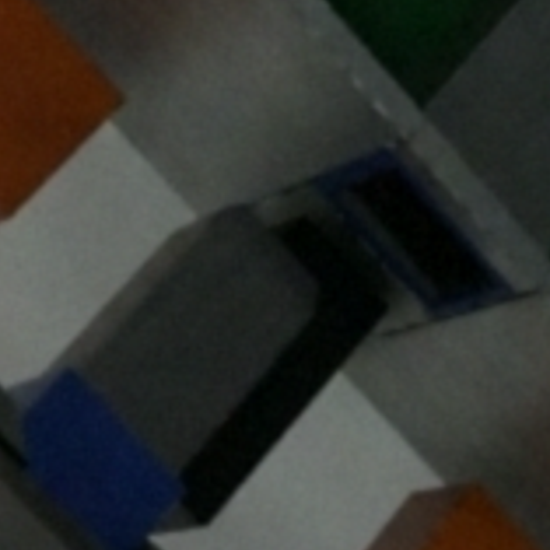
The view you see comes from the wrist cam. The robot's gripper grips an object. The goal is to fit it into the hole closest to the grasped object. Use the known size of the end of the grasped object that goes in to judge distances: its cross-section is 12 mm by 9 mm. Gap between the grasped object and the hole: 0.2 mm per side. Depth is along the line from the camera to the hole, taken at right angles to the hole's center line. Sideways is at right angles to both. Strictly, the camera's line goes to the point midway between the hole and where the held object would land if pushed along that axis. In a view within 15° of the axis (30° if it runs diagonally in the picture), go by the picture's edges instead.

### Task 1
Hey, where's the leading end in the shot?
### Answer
(262, 250)

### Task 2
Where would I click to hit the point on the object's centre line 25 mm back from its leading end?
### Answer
(82, 453)

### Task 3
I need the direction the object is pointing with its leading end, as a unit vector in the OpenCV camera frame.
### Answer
[0.55, -0.68, 0.48]

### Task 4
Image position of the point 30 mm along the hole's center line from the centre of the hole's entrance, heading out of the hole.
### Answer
(200, 484)

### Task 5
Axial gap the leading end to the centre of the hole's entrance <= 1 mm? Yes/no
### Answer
no

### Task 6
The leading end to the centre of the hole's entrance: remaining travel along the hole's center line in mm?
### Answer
9 mm

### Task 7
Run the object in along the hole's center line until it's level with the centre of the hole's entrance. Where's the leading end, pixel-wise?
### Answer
(321, 185)

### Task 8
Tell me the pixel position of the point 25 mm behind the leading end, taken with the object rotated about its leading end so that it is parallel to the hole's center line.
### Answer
(78, 455)

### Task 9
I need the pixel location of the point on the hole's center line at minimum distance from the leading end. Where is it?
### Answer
(354, 305)

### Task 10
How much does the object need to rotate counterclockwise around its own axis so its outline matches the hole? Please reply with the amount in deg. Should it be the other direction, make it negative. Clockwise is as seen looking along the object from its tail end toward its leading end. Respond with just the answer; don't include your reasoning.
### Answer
1

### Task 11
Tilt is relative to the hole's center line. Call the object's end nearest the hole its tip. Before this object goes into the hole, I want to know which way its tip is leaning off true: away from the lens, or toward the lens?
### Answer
Away from the lens

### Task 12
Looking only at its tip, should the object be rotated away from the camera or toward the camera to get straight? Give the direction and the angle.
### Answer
Toward the camera, 2°

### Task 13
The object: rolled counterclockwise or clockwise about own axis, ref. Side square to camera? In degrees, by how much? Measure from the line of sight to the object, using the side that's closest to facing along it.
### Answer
clockwise, 14°
